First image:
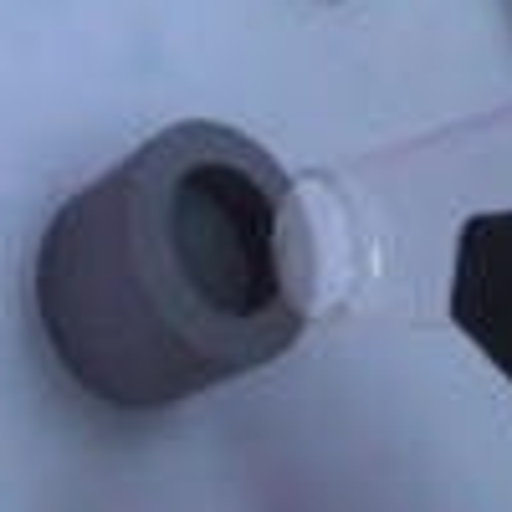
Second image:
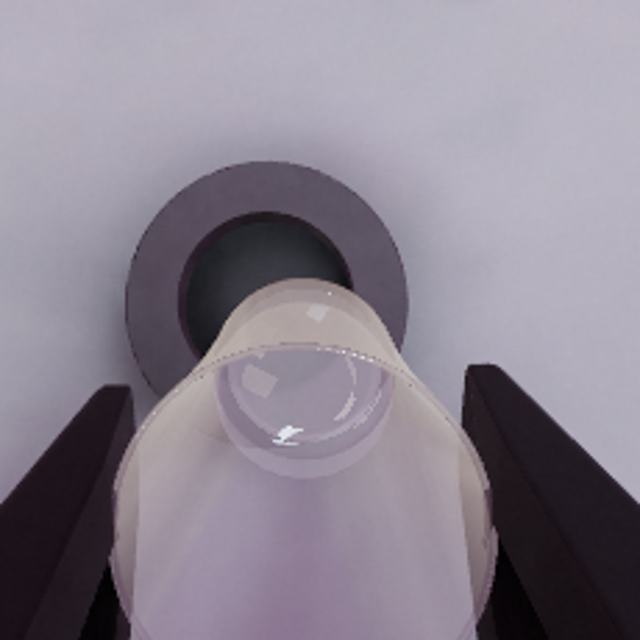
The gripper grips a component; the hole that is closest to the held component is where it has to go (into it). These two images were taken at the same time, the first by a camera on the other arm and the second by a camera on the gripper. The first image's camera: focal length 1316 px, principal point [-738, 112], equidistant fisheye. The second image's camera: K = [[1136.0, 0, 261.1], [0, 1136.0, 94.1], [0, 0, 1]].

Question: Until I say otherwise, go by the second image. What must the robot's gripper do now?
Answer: Swing the component's tail end 16 deg toward the top of the picture, pivoting on its leading end. Move the component 6 mm to the left and 9 mm toward the top of the picture. Then slide it straight in.
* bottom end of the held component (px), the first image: [312, 247]
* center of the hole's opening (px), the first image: [229, 238]
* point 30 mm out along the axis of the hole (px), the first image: [349, 162]
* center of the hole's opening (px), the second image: [265, 299]
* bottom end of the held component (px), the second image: [304, 365]
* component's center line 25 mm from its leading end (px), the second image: [302, 425]
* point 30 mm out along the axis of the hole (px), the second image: [253, 279]
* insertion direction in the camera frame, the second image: [0.05, 0.25, 0.97]
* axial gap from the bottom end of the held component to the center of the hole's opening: 9 mm
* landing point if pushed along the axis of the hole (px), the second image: [305, 366]
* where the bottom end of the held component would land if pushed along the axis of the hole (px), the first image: [277, 267]
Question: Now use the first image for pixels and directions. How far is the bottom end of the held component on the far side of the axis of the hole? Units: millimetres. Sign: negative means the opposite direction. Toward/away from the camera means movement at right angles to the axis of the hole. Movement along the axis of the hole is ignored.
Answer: +7
